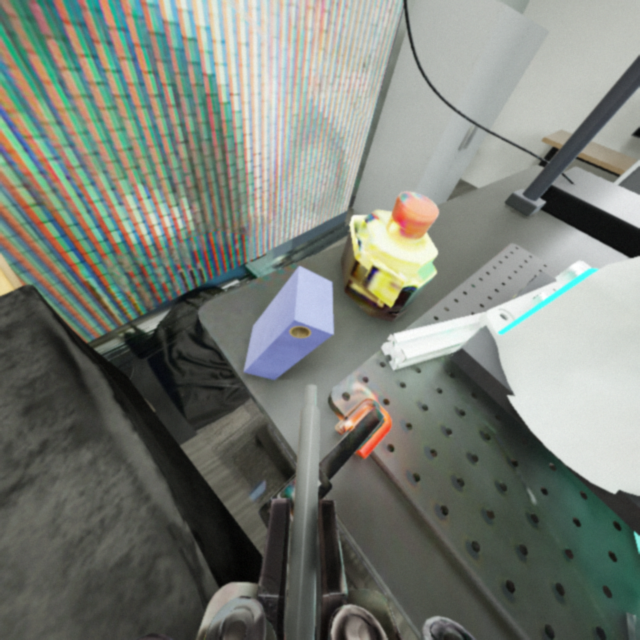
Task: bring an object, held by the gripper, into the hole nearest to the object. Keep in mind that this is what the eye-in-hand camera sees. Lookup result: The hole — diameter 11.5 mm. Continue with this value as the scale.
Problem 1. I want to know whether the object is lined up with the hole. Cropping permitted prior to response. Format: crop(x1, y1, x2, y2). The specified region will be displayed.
crop(230, 270, 420, 460)
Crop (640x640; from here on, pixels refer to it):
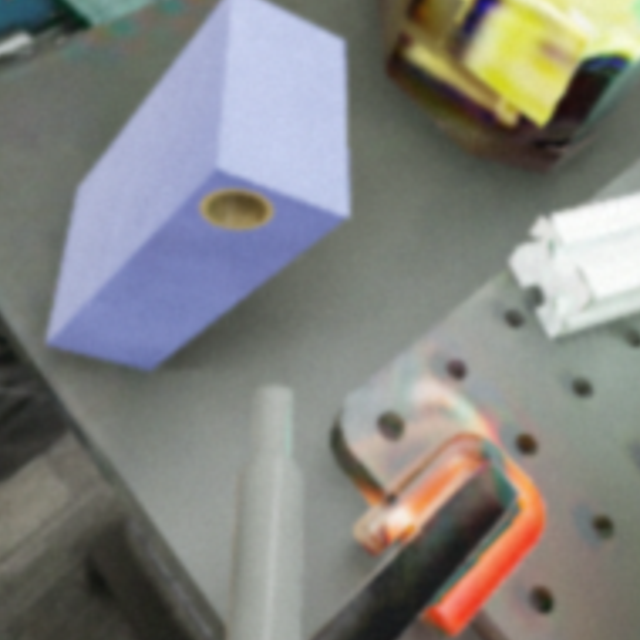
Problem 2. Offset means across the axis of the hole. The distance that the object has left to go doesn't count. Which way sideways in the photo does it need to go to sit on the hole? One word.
left
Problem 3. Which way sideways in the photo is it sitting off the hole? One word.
right
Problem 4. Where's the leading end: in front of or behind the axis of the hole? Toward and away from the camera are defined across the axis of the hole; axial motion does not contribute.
In front
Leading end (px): (274, 393)
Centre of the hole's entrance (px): (236, 210)
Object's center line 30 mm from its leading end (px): (264, 599)
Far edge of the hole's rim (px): (236, 226)
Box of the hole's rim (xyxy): [206, 192, 267, 226]
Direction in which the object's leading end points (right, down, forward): [0.03, -0.80, 0.60]
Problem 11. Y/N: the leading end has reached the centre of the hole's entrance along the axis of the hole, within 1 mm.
No
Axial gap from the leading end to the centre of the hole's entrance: 36.4 mm
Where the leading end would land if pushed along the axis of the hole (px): (280, 205)
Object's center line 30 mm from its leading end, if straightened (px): (267, 599)
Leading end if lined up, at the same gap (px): (224, 396)
